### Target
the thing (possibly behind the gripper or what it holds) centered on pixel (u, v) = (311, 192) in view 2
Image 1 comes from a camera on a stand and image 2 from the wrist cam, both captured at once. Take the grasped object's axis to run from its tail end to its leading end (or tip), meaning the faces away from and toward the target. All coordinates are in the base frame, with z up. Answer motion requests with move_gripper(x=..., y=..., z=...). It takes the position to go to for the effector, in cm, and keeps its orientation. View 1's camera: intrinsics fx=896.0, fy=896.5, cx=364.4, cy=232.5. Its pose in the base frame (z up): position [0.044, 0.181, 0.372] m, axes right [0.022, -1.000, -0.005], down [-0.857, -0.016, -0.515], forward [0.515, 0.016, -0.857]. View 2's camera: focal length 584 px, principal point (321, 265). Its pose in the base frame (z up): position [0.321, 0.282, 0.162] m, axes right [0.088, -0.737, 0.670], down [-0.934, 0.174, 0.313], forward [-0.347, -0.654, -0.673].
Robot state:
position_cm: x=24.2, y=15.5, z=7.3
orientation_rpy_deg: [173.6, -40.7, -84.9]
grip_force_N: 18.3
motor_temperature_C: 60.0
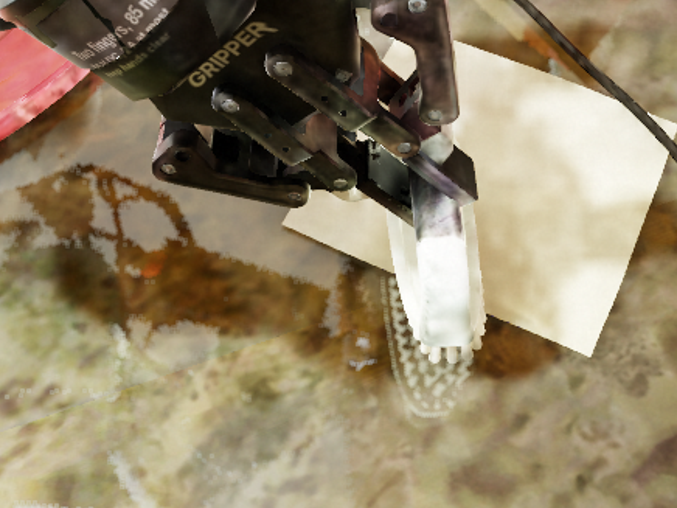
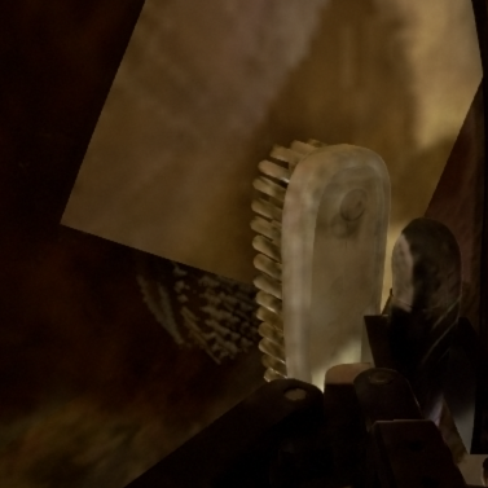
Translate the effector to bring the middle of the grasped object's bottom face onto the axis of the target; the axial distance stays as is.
move_gripper(x=27.0, y=13.8, z=7.3)
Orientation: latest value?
[173.6, -40.7, -84.9]
